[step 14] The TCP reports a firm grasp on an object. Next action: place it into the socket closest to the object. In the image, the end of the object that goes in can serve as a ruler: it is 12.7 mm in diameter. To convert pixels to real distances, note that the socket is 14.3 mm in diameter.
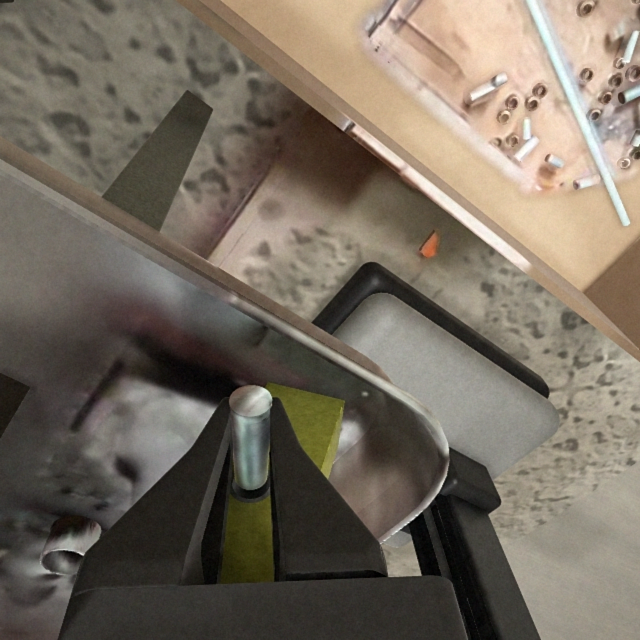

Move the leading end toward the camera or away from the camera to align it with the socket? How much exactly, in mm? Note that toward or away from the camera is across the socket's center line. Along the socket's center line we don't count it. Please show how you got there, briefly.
Leading end at (251, 476), socket at (251, 482)
Gap along the axis ≈ 7.8 mm
Pushed straight in, it lands at (251, 490)
Its miss has a component of 7.3 px toward the camera
Scale that way ≈ 2.19 px/mm
Offset = 7.3 / 2.19 = 3.3 mm
Answer: 3.3 mm away

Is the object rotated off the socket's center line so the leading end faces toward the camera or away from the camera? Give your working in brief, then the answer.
If it were straight, the object would be seen about 39° from end-on
It's seen about 35° from end-on
Its tail end leans 39 - 35 = 4° toward the camera, so its leading end points away from the camera
Answer: away
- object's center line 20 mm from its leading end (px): (251, 441)
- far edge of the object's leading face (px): (251, 463)
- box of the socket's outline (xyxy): [232, 467, 270, 498]
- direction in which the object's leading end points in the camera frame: [-0.08, 0.79, 0.60]
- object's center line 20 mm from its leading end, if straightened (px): (251, 438)
